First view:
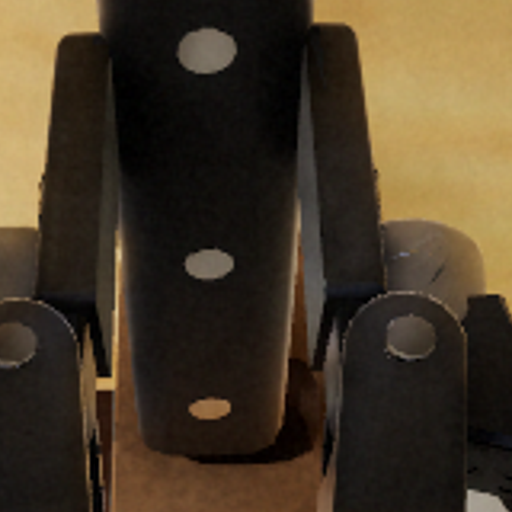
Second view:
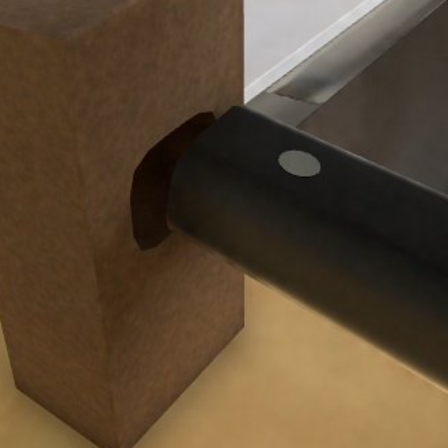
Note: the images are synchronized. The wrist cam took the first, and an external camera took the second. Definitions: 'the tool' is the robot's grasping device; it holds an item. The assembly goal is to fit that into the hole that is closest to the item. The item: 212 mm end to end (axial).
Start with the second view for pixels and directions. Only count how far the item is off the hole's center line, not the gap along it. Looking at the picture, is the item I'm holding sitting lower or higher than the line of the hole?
higher
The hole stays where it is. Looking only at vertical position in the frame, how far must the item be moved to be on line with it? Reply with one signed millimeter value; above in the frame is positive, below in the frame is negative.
-4.3 mm
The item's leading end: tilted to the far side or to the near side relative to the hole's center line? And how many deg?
7 deg to the near side
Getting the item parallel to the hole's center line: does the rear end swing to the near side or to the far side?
near side
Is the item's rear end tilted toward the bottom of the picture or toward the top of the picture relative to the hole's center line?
down
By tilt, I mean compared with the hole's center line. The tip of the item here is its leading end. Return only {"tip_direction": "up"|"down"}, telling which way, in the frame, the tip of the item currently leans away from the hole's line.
{"tip_direction": "up"}
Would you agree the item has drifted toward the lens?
No
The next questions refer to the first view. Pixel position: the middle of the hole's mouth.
(243, 409)
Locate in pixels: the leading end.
(209, 409)
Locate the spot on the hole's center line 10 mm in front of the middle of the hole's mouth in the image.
(244, 390)
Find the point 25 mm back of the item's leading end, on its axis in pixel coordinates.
(207, 335)
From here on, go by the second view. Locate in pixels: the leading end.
(203, 164)
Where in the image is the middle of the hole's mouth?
(177, 179)
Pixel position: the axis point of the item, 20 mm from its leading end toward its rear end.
(298, 213)
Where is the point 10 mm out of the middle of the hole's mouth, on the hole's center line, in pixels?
(223, 196)
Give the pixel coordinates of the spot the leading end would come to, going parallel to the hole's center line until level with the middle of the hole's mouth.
(196, 162)
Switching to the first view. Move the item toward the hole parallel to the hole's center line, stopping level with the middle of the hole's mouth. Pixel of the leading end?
(209, 412)
